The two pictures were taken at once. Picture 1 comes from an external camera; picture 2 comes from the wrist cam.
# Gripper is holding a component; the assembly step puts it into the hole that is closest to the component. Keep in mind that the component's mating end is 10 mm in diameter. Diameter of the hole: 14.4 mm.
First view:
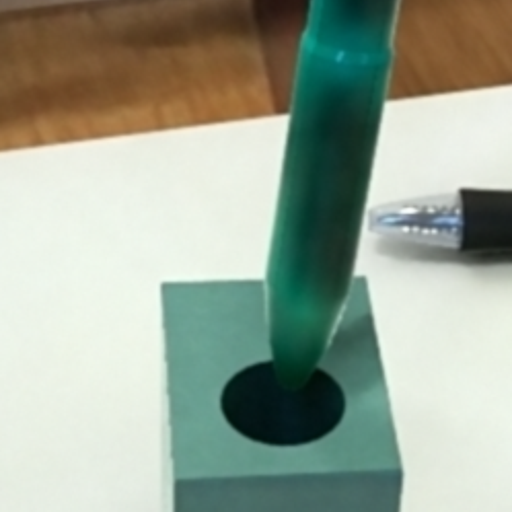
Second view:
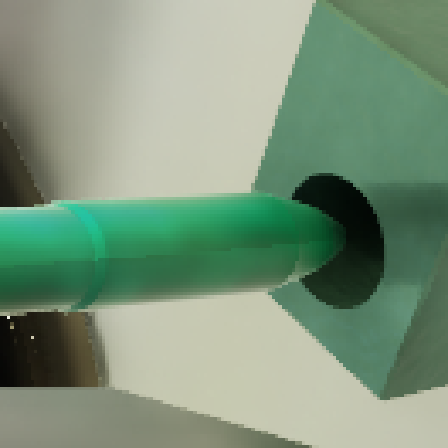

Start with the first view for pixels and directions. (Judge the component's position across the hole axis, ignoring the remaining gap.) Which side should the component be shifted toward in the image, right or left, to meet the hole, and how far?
Left, 0.8 mm
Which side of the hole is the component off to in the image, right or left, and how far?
Right, 0.8 mm
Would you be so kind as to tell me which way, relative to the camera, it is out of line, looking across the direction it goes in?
Away from the camera
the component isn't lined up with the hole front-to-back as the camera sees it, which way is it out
back, away from the camera
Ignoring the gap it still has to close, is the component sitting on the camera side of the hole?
No
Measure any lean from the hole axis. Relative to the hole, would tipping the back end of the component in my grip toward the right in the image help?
No
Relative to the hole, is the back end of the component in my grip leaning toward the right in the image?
Yes
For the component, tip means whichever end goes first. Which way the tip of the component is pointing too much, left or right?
It points too much to the left.
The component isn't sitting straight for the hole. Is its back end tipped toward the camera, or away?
Away
